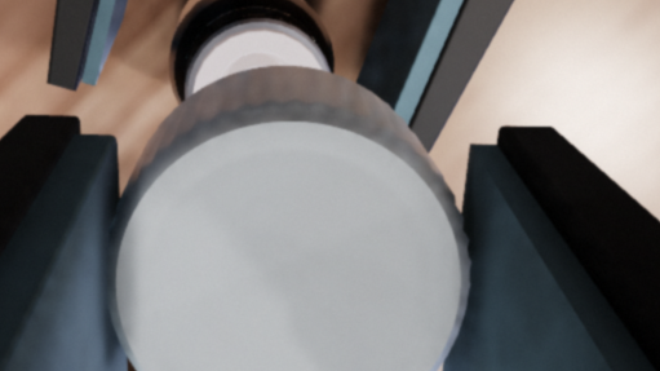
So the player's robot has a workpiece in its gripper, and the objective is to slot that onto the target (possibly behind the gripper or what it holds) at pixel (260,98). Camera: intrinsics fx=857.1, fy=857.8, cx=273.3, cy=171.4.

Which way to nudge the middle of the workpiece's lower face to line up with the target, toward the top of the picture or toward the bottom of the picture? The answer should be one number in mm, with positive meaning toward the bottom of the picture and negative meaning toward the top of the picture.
-3.6
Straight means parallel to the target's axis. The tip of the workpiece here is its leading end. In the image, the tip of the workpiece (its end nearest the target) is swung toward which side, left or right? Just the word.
right
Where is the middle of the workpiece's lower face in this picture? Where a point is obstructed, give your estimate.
x=283, y=216
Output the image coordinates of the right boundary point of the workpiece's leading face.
x=436, y=216
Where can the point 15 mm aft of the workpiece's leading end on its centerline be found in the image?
x=288, y=284
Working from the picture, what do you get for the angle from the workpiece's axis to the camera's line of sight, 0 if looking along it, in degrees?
18.9°
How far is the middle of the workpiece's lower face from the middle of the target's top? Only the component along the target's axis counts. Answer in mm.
Can't tell exactly when looking along the axis: roughly 25 to 36 mm. A look from the side would settle it.
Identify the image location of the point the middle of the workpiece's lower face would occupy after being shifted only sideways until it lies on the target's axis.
x=282, y=177
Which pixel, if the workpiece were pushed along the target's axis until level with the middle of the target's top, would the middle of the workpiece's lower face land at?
x=261, y=126
